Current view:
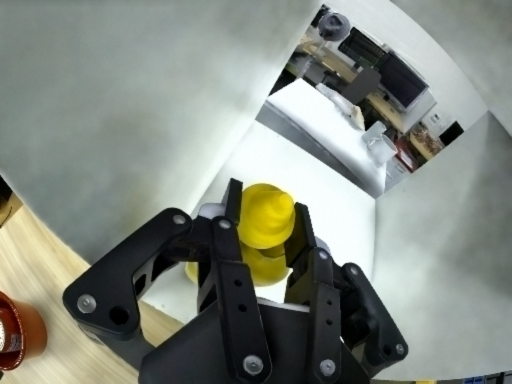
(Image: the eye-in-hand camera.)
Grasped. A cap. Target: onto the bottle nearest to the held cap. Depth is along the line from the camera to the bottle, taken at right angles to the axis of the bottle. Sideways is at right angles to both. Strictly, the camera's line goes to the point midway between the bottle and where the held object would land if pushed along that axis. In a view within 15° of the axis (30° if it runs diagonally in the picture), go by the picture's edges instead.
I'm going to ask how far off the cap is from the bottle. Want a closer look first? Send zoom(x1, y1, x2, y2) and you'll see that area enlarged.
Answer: zoom(150, 140, 310, 300)
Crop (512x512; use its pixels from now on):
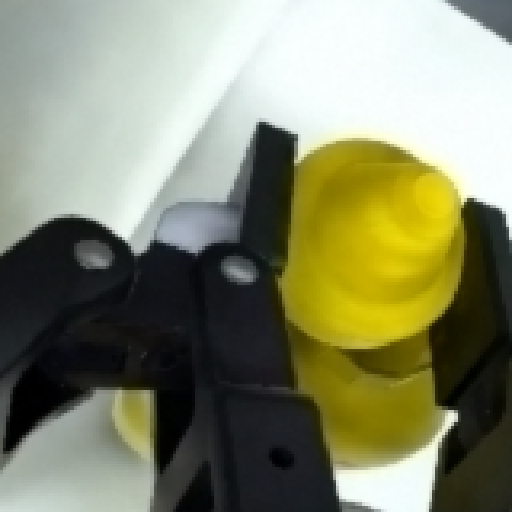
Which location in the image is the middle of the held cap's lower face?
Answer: (352,250)
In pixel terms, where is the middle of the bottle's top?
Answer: (388,305)
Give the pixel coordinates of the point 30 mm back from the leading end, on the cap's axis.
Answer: (421,204)
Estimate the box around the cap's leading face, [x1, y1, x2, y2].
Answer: [256, 157, 440, 349]
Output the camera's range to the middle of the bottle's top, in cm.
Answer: 15.4 cm
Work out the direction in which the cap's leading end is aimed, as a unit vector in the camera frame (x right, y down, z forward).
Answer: [-0.34, 0.34, 0.88]
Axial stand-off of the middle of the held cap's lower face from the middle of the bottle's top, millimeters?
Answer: 11.8 mm
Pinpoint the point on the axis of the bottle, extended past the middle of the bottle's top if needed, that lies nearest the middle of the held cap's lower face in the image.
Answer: (414,284)
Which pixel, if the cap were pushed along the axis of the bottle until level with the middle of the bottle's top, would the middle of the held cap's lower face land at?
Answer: (330,273)
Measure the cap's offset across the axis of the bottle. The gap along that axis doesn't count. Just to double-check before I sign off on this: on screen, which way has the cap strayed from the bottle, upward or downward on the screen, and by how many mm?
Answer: Upward, 13.0 mm
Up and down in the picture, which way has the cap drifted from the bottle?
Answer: Up
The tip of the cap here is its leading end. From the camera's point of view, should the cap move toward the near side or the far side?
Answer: Toward the far side.
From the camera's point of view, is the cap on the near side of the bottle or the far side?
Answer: The near side.
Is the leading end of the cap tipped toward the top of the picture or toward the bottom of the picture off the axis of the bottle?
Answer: up
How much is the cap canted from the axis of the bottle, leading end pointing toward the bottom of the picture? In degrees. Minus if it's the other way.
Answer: -6
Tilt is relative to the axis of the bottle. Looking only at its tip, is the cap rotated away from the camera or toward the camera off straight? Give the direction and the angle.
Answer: Away from the camera, 9°
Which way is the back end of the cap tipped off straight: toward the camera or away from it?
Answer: The back end is tipped toward the camera.
